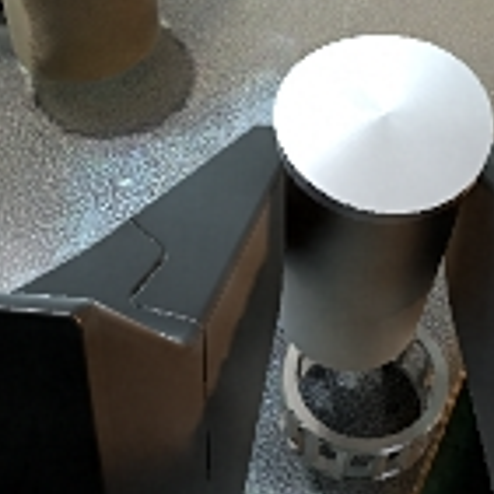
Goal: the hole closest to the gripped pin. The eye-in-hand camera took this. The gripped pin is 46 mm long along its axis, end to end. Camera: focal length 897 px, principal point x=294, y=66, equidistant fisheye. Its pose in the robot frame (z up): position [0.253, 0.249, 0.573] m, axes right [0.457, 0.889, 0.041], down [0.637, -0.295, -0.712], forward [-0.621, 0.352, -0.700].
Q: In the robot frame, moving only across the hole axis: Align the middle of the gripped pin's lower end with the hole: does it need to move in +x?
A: Yes
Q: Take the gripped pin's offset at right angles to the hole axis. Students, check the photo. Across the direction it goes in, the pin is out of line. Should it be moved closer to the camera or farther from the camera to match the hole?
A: Closer
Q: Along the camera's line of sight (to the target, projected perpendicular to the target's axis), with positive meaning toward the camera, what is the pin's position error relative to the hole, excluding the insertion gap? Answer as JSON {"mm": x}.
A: {"mm": -6}
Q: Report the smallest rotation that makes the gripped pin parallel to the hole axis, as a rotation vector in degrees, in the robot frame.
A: [-4, -5, 0]
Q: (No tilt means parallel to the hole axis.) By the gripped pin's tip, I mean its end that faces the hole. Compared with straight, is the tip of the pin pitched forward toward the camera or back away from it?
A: The tip is pitched back away from the camera.
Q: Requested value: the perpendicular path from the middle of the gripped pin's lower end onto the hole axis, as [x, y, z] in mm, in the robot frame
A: [7.0, -0.2, 0.0]
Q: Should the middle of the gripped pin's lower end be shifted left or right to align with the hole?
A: Right
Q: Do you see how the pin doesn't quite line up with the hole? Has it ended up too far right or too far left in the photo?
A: It's ended up too far left.
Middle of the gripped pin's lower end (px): x=349, y=307
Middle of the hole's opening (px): x=366, y=374
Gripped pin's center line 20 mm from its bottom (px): x=362, y=240
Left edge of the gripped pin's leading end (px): x=280, y=293
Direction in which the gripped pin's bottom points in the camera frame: [-0.03, 0.64, 0.77]
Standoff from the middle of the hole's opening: 9 mm
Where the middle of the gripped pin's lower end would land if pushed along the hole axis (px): x=343, y=336
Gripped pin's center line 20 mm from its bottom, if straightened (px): x=363, y=226
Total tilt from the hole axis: 6.1 degrees
